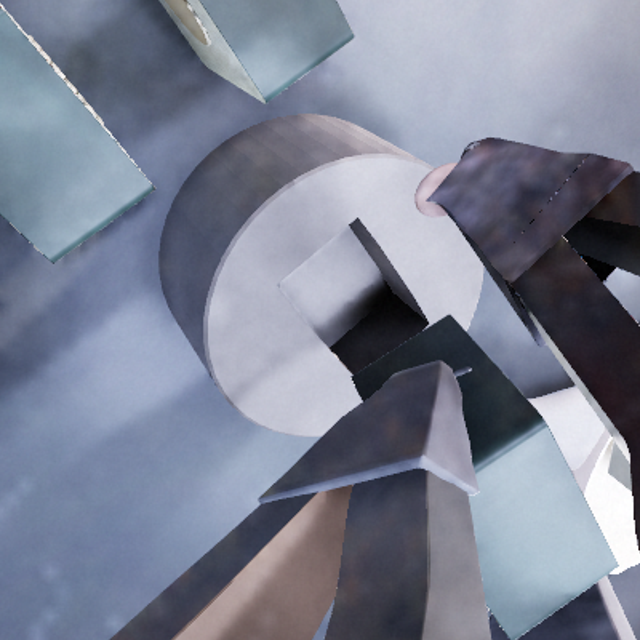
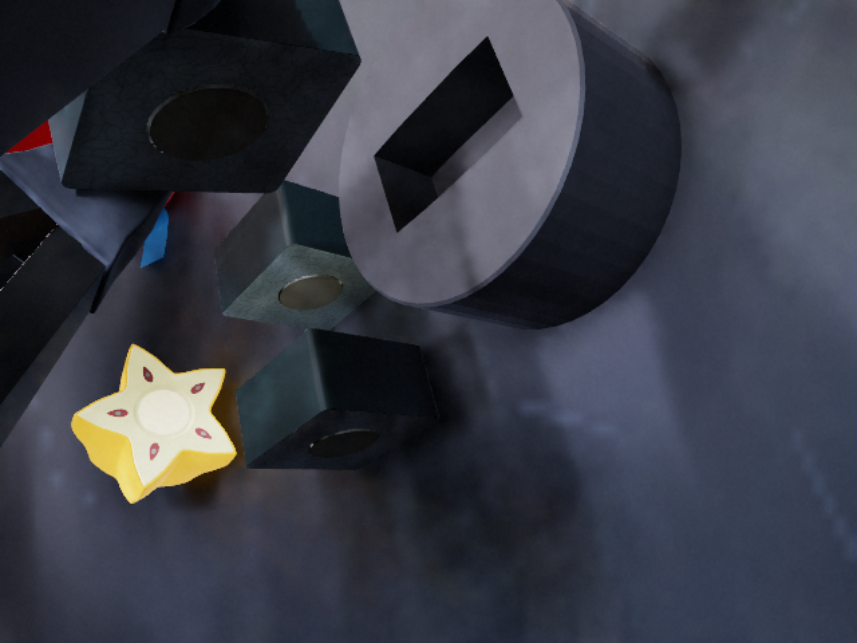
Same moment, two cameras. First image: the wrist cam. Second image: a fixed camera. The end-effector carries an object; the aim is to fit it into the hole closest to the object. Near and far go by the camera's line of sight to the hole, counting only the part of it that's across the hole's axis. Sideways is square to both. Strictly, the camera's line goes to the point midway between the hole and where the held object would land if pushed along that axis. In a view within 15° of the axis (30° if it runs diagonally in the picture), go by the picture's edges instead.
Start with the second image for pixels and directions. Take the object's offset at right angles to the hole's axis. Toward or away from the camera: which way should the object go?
Away from the camera

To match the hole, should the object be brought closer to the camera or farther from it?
Farther

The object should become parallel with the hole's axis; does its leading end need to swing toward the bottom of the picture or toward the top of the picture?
down

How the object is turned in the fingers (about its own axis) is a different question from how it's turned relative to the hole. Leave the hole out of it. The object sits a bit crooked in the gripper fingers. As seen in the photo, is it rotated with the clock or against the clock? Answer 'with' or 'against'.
with

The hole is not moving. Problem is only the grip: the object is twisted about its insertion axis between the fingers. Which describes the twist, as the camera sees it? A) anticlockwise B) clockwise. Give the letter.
B

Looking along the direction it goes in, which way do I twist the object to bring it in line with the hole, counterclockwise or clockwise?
Twist it 5° counterclockwise.
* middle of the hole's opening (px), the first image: (360, 306)
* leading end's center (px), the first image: (440, 410)
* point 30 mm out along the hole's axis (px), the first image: (431, 372)
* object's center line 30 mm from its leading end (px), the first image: (508, 511)
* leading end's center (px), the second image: (298, 82)
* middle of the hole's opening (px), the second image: (440, 138)
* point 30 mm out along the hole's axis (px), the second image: (322, 87)
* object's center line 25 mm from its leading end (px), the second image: (150, 64)
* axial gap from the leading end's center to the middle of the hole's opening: 37.2 mm
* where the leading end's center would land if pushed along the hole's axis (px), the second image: (451, 146)
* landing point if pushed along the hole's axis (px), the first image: (350, 322)

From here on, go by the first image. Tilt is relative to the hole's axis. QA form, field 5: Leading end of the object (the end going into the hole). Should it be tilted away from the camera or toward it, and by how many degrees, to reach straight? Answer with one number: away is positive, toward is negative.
-12°

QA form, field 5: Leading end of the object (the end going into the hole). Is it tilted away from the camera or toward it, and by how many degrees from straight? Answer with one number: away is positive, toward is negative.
12°
